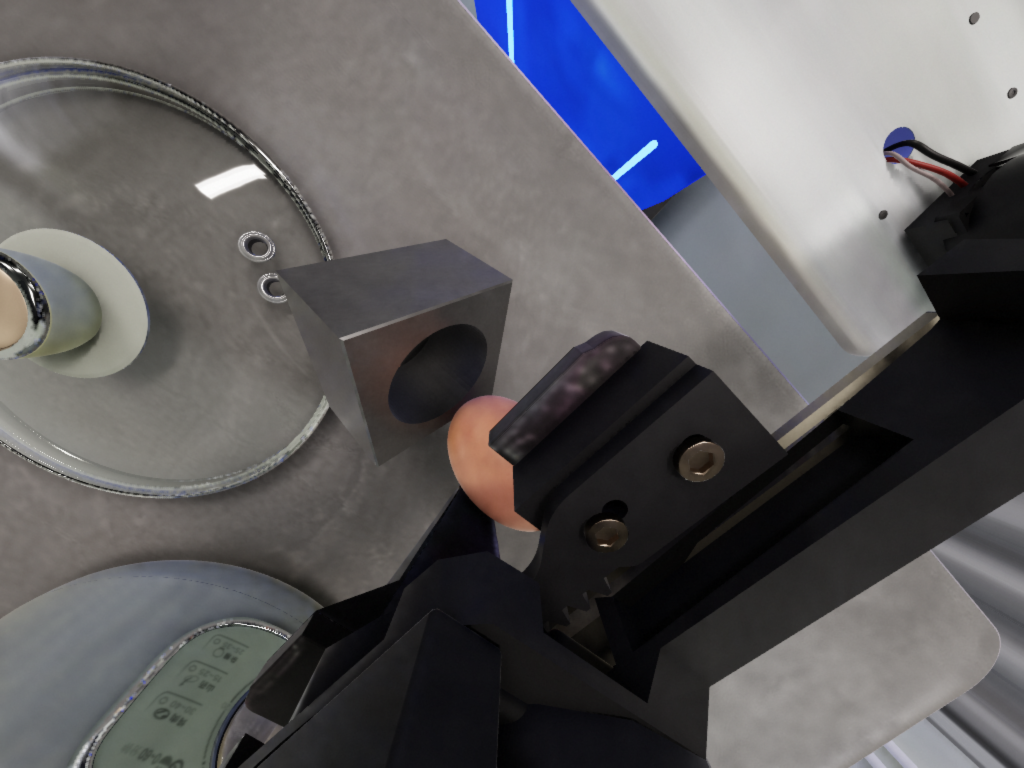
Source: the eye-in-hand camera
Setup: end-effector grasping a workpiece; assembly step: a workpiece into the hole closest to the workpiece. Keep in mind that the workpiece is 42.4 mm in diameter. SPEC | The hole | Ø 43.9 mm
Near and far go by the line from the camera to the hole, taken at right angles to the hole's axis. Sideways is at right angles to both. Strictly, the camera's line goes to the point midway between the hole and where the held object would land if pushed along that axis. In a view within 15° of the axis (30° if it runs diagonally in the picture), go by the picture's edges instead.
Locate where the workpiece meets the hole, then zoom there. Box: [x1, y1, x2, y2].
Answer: [340, 250, 600, 510]
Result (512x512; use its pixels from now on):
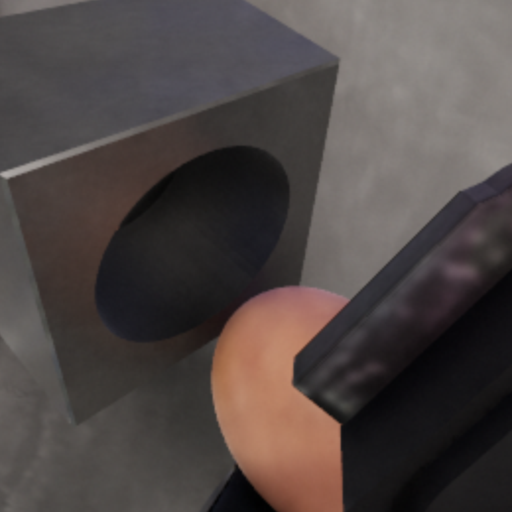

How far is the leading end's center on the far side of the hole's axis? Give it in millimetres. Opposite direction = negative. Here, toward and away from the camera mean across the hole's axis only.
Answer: 27.8

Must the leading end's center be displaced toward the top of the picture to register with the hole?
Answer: yes

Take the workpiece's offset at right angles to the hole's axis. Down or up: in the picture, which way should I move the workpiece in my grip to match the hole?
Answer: up

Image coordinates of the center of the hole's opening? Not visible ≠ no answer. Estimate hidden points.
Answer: x=203, y=249

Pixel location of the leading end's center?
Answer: x=248, y=308

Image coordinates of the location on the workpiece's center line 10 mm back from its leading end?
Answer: x=274, y=340

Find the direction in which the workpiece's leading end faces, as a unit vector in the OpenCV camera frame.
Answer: [-0.62, -0.69, 0.37]

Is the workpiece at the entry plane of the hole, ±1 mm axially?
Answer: yes

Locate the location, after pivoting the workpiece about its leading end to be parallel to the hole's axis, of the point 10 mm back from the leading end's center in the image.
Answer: x=278, y=335

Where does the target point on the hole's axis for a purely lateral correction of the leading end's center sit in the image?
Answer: x=206, y=252

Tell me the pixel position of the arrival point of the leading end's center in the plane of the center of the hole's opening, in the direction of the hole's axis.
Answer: x=245, y=305
